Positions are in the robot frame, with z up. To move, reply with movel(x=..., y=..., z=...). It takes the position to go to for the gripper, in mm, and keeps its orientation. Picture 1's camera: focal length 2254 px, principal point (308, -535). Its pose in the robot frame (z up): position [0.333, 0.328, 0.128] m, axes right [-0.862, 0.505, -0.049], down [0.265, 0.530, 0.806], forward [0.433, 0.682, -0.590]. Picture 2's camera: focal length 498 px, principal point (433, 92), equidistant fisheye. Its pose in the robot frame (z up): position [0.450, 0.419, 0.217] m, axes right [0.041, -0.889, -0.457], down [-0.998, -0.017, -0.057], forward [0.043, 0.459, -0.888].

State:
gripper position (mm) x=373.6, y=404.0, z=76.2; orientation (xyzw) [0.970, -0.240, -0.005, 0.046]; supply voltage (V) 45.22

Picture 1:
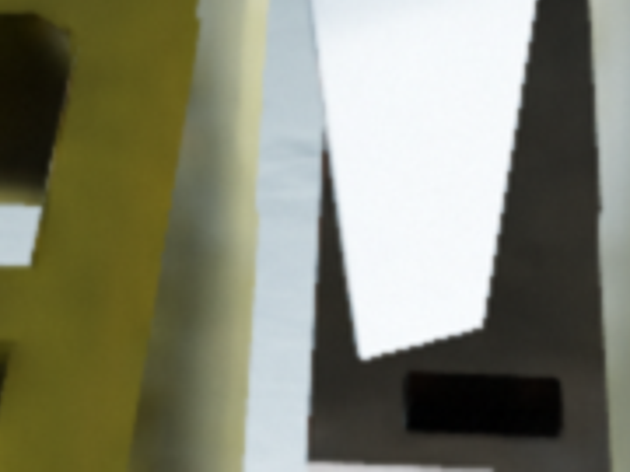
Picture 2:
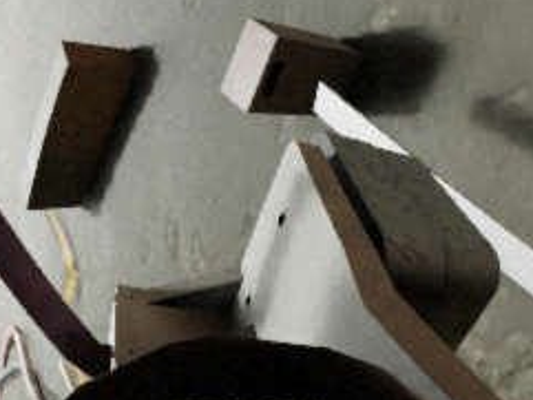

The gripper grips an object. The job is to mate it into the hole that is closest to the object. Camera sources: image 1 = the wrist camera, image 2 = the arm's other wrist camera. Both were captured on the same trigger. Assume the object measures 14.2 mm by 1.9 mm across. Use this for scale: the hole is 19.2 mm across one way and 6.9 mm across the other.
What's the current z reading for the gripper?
76.2

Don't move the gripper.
movel(x=373.6, y=404.0, z=76.2)

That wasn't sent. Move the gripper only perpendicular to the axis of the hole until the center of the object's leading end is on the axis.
movel(x=367.5, y=407.1, z=76.5)
